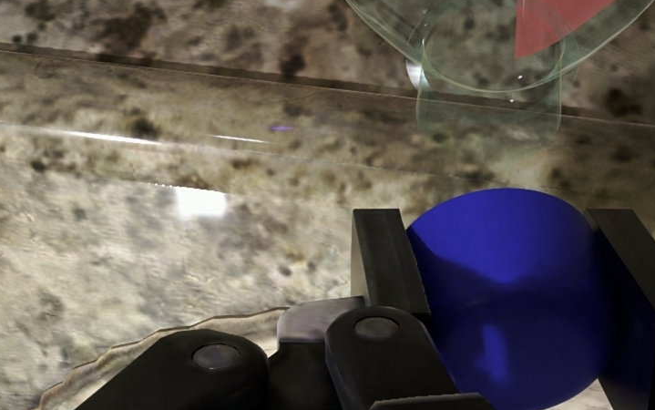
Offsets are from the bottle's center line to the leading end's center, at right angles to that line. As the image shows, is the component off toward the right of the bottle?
Yes

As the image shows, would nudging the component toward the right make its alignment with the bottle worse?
Yes

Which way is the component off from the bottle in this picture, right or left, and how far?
Right, 2.2 mm

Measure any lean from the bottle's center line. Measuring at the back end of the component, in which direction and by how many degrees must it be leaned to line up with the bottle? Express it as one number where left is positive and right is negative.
+10.4°

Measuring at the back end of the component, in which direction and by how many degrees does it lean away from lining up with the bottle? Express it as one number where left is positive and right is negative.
-10.4°

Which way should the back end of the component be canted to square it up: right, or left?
It should be canted left.

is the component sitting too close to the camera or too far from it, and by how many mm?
too close to the camera, 3.9 mm

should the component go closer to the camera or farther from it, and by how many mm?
farther from the camera, 3.9 mm

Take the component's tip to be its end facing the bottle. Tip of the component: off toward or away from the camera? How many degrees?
Away, 4.4°

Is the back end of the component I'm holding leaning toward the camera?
Yes.
